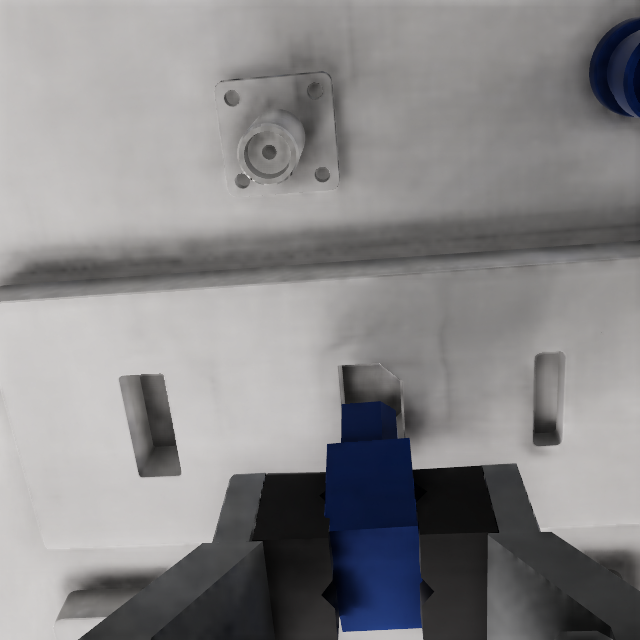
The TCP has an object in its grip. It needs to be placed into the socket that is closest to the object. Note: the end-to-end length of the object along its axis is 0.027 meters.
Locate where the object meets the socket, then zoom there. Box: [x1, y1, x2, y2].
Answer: [230, 260, 610, 640]
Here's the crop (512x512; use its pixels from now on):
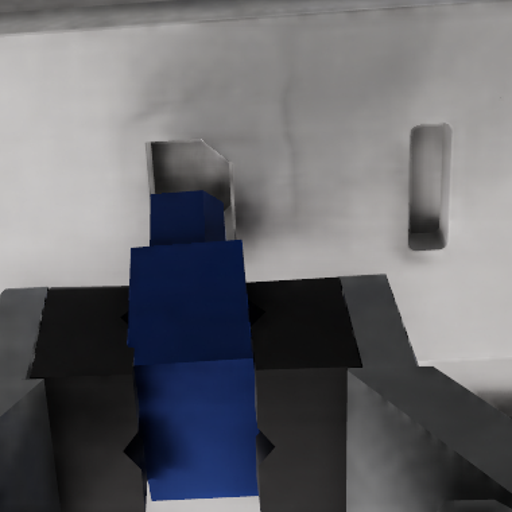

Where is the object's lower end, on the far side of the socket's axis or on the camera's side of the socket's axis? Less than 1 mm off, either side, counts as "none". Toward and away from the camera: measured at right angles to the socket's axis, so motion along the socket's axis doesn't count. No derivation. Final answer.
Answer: Far side

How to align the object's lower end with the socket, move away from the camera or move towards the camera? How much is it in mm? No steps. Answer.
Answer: 2.1 mm towards

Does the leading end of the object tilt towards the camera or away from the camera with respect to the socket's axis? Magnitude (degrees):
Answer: 12° towards

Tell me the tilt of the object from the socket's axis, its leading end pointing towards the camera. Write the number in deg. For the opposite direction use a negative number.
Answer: 12

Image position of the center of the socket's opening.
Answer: [192, 208]

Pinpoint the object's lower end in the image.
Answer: [192, 244]

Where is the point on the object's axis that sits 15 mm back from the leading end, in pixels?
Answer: [195, 341]

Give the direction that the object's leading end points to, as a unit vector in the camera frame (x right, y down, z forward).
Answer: [0.03, -0.56, 0.83]

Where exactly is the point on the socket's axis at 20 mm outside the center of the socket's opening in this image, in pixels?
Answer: [196, 304]

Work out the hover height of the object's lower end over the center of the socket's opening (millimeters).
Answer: 4.7

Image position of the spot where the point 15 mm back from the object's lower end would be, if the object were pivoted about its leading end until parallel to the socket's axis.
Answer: [195, 319]

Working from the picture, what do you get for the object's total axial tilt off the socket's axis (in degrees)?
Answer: 12
